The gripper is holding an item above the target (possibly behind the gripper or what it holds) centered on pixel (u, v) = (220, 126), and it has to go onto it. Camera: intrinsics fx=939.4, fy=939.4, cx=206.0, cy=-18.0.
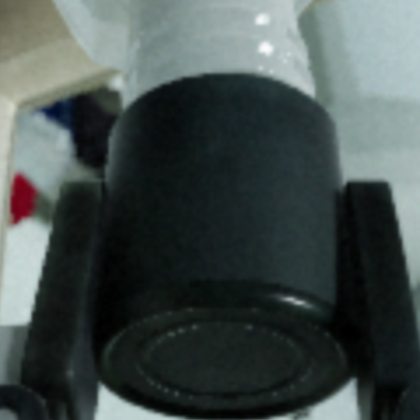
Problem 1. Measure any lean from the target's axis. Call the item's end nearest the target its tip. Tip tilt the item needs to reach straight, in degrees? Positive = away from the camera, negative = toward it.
-3.1°
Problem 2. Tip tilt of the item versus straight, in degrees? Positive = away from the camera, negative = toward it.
+3.1°
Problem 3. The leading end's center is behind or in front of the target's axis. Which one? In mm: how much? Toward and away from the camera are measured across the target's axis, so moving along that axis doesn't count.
In front, 0.8 mm
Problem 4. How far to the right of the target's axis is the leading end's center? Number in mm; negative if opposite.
+0.4
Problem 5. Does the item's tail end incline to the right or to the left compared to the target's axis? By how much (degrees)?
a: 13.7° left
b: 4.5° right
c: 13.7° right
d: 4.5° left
d
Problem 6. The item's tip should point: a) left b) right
a
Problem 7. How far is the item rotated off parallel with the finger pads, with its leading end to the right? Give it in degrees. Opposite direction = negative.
+0.1
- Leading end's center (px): [224, 147]
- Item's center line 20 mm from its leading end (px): [224, 245]
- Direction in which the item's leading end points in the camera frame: [0.02, -0.67, 0.74]
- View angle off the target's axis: 54.0°
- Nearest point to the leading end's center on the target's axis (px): [222, 150]
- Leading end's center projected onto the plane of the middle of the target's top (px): [222, 123]
